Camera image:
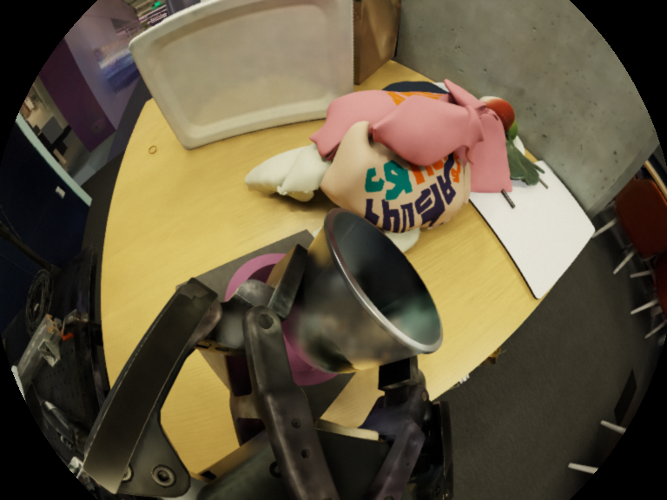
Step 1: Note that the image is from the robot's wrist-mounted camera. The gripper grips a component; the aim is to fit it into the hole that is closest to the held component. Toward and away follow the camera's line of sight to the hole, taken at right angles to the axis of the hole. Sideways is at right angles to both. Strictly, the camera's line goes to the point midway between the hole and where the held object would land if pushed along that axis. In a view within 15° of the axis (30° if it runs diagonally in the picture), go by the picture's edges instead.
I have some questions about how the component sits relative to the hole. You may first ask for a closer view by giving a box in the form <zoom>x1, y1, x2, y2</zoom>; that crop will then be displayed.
<zoom>190, 220, 460, 490</zoom>
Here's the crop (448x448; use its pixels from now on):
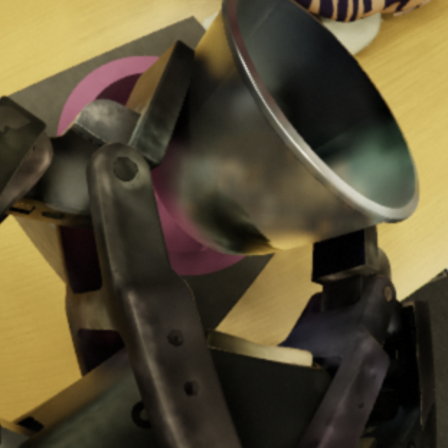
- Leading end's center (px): (216, 177)
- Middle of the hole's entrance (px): (178, 154)
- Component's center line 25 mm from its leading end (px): (268, 140)
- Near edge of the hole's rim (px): (104, 210)
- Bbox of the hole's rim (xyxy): [80, 72, 260, 252]
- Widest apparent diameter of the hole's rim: 197 px
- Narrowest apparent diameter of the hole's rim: 160 px
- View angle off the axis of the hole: 35°
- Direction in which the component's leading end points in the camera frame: [-0.66, 0.62, 0.42]
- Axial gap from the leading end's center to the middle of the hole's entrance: 10.4 mm
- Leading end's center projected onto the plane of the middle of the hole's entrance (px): (202, 187)

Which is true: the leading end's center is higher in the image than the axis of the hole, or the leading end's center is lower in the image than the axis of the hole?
Lower

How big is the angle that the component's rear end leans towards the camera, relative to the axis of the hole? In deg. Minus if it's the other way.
-13
